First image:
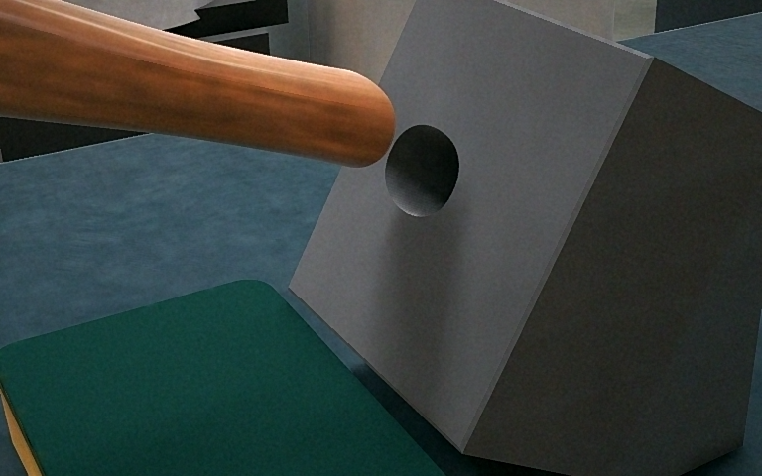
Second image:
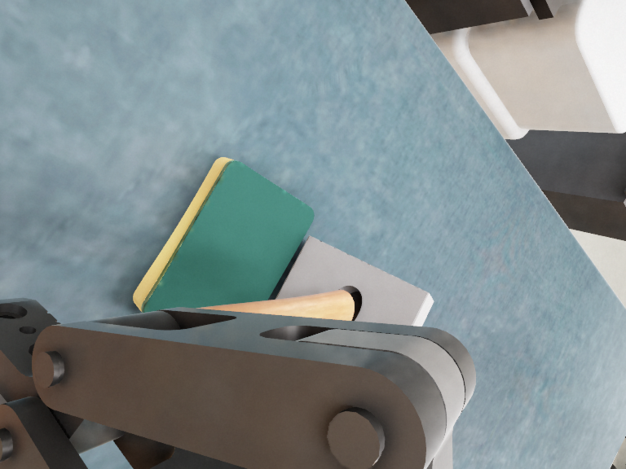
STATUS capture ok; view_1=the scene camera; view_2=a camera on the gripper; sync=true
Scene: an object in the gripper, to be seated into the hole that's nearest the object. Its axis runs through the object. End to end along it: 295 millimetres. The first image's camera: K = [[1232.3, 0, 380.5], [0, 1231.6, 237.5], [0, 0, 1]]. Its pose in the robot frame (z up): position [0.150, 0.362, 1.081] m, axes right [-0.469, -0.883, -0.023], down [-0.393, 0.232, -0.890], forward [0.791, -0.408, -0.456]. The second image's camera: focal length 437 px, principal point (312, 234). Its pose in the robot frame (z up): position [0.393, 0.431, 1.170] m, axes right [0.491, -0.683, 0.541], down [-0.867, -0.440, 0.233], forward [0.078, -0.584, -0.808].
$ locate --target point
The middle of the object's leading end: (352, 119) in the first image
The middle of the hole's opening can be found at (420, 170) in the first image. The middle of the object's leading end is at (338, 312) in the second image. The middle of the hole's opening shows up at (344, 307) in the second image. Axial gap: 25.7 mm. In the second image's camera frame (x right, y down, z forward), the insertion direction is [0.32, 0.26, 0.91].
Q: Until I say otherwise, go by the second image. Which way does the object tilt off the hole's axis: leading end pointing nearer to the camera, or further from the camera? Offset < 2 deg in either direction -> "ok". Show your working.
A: Leading end at (338, 312)
20 mm back along its center line: (322, 316)
If it were straight, that would be at (329, 308)
The difference has a component of 4.3 px further from the camera
At about 1.74 px/mm, that's 4.3 / 1.74 = 2.5 mm
Its rear end leans asin(2.5 / 20) = 7° that way, so its leading end points nearer to the camera
Final answer: nearer
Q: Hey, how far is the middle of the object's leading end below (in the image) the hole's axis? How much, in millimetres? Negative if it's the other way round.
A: 4.3
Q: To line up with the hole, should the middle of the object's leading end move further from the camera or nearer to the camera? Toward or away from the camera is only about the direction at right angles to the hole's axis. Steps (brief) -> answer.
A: The second image: leading end at (338, 312), hole at (344, 307)
The first image: leading end at (352, 119), hole at (420, 170)
Let g be the gap along the axis, d the offset away from the second image's camera, and s the offset downward in the second image
s ≈ 4.3 mm
In the second image it looks 1.7 mm out along the axis: 0.27 g + 0.96 d - 0.03 s = 1.7
In the first image it looks 18.1 mm out along the axis: 0.81 g + 0.01 d - 0.59 s = 18.1
Solving: g = 25.5 mm, d = -5.3 mm
Final answer: further
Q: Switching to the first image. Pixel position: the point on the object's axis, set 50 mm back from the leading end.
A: (180, 86)
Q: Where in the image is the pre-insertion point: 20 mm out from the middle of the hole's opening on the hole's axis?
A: (354, 145)
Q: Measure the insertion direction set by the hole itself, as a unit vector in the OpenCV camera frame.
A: [0.77, 0.25, 0.58]
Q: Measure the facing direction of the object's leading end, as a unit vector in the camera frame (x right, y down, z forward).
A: [0.64, 0.05, 0.76]
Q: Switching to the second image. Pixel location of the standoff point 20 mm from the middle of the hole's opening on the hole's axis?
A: (335, 303)
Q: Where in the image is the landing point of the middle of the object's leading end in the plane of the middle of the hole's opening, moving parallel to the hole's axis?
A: (349, 316)
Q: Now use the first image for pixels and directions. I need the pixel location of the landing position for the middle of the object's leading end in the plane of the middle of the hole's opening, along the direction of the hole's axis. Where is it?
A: (438, 152)
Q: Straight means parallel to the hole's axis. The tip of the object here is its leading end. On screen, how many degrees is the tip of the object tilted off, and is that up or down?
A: 7°, up
